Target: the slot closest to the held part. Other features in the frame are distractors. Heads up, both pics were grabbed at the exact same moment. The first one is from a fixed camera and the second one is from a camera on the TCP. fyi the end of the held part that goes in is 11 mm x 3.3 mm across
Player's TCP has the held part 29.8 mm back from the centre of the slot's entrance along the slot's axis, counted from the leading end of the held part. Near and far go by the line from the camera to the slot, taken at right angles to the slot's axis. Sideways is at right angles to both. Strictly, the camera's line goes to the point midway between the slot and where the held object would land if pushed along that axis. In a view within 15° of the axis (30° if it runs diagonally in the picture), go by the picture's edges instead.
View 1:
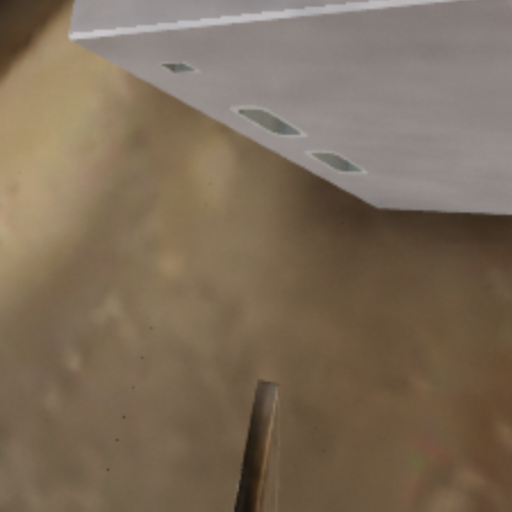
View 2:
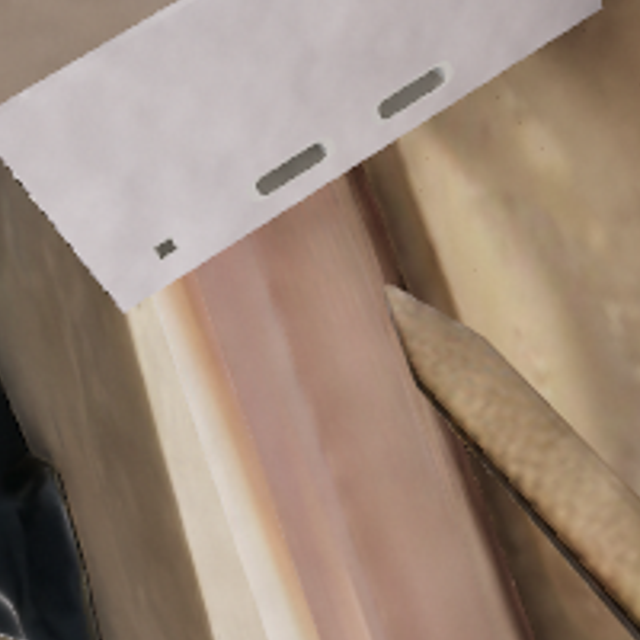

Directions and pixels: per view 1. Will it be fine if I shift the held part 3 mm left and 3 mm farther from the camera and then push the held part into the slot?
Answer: Not yet. Swing the held part's rear end 4° closer to the camera, pivoting on its leading end. Roll it 14° counterclockwise, as seen from its rear end. Then make that move, and guide it straight in.
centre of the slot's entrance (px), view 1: (269, 122)
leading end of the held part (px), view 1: (269, 382)
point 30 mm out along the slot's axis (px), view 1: (241, 378)
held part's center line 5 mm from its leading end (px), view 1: (263, 429)
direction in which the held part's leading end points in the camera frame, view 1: [0.16, -0.97, 0.18]
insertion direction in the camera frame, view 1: [0.16, -0.96, 0.25]
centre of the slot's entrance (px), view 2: (291, 169)
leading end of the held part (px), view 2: (386, 290)
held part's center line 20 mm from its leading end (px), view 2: (481, 395)
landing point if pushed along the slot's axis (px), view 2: (275, 155)
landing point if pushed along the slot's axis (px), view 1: (295, 119)
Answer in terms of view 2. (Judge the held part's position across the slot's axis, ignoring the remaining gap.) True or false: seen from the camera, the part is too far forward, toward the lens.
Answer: True
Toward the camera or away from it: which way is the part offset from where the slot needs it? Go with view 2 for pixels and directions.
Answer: Toward
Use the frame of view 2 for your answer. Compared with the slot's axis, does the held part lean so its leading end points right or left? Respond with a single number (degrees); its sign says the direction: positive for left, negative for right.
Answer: +3
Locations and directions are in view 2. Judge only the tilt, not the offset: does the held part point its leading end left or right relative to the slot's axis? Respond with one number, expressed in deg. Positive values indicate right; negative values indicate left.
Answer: -3
